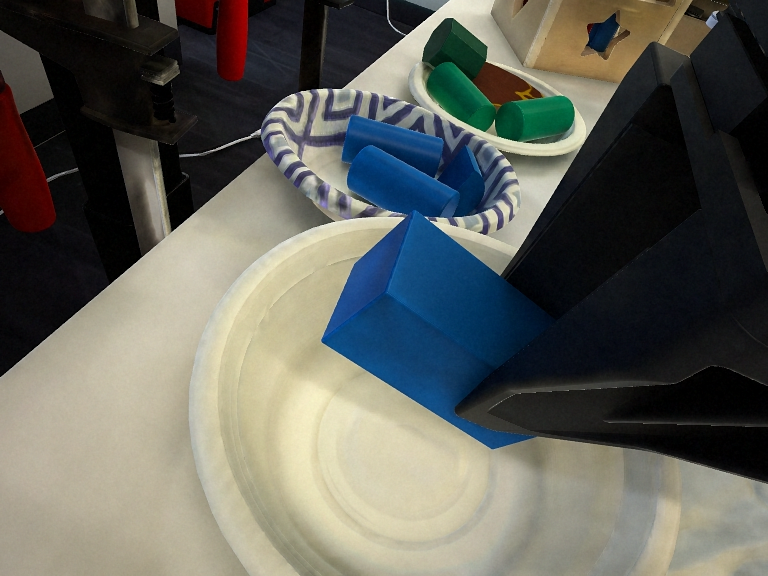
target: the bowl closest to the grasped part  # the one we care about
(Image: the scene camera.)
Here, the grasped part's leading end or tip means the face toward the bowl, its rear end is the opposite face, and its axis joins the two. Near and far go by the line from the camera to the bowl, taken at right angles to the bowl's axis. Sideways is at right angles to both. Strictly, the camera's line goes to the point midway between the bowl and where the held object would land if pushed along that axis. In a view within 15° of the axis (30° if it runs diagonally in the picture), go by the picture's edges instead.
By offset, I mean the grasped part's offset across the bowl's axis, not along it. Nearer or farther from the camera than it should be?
nearer
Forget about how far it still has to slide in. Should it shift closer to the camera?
No
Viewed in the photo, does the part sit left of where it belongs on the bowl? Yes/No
Yes
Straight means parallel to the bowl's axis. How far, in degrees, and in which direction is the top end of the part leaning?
24° to the right
